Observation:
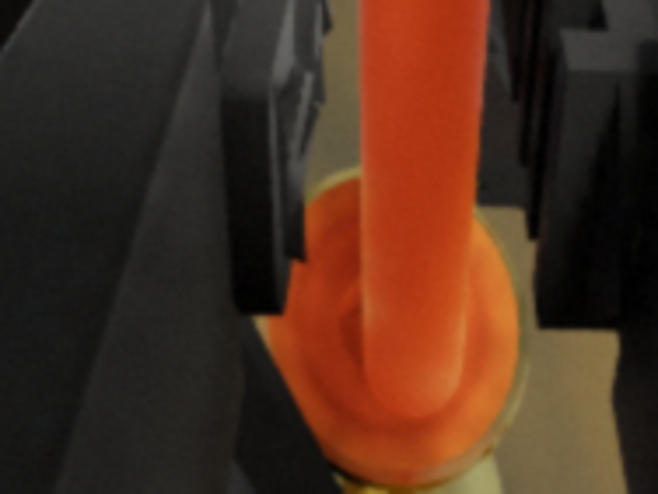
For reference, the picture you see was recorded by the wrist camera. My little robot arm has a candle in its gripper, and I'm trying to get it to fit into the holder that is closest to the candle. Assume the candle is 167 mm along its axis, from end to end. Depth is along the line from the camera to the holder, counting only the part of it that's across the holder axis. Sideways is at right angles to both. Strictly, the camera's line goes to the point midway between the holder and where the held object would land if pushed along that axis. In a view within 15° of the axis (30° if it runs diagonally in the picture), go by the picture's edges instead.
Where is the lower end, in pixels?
(412, 361)
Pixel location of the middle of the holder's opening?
(395, 301)
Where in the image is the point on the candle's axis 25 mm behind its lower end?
(416, 234)
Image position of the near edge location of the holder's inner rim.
(335, 440)
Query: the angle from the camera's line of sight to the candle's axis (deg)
24
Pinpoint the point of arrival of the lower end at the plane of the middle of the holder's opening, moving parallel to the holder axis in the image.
(410, 365)
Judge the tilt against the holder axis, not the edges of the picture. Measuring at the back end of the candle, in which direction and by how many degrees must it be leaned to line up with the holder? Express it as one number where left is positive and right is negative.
-11°
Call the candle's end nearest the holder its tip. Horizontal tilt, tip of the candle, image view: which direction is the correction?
Left
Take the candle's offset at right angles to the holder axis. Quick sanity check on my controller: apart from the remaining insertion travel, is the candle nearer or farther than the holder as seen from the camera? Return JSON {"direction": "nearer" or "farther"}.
{"direction": "nearer"}
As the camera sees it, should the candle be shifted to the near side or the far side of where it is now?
the far side
